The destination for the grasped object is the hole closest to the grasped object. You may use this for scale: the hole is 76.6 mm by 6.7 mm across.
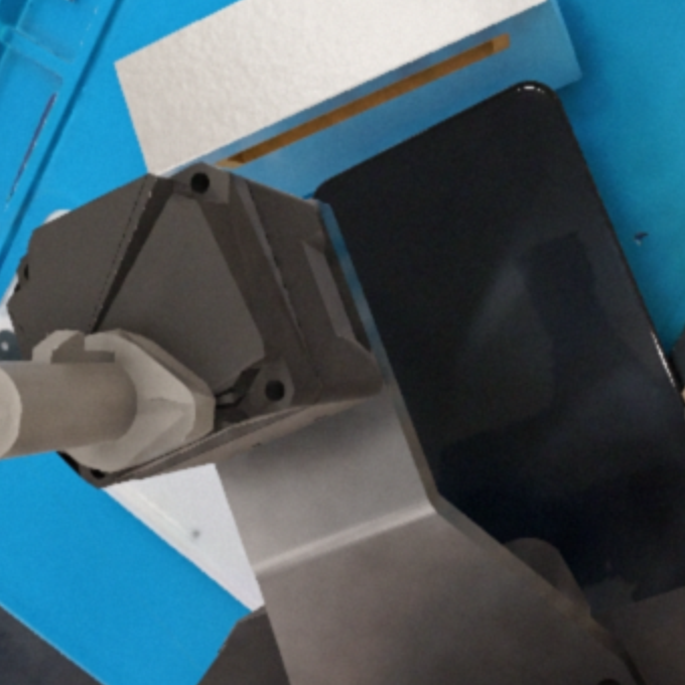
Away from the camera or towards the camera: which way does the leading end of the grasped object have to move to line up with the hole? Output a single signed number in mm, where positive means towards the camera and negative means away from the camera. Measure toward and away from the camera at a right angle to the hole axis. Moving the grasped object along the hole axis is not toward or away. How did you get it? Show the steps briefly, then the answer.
Leading end at (421, 132), hole at (359, 106)
Gap along the axis ≈ 8.7 mm
Pushed straight in, it lands at (411, 101)
Its miss has a component of 9.9 px away from the camera
Scale that way ≈ 1.73 px/mm
Offset = 9.9 / 1.73 = 5.7 mm
Final answer: 5.7
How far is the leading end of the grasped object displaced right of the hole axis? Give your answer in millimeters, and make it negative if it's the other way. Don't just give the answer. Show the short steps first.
Leading end at (421, 132), hole at (359, 106)
Gap along the axis ≈ 8.7 mm
Pushed straight in, it lands at (411, 101)
Its miss has a component of 50.7 px right
Scale that way ≈ 3.89 px/mm
Offset = 50.7 / 3.89 = 13.0 mm
Final answer: 13.0
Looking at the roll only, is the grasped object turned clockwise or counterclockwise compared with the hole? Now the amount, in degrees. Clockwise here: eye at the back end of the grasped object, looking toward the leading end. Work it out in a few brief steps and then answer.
Across its leading end, its midline runs from (323, 181) to (526, 80)
Matched to the hole, that would run from (322, 181) to (527, 80)
So it's rolled about 1° counterclockwise
Final answer: counterclockwise, 1 degree
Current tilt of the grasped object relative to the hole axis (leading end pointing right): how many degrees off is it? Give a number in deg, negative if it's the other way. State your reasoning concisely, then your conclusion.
Leading end at (421, 132)
50 mm back along its center line: (495, 307)
If it were straight, that would be at (481, 311)
The difference has a component of 15.7 px right
At about 3.78 px/mm, that's 15.7 / 3.78 = 4.2 mm
Its back end leans asin(4.2 / 50) = 5° that way, so its leading end points left
Final answer: -5
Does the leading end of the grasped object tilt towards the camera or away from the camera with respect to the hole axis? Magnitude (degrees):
towards, 6 degrees
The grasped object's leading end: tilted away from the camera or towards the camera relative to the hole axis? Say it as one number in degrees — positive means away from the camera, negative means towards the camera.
-6
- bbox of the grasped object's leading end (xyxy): [319, 78, 527, 180]
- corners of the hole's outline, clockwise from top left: (227, 157), (493, 39), (500, 50), (243, 164)
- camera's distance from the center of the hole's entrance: 19.5 cm
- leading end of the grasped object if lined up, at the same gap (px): (369, 138)
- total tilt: 7 degrees
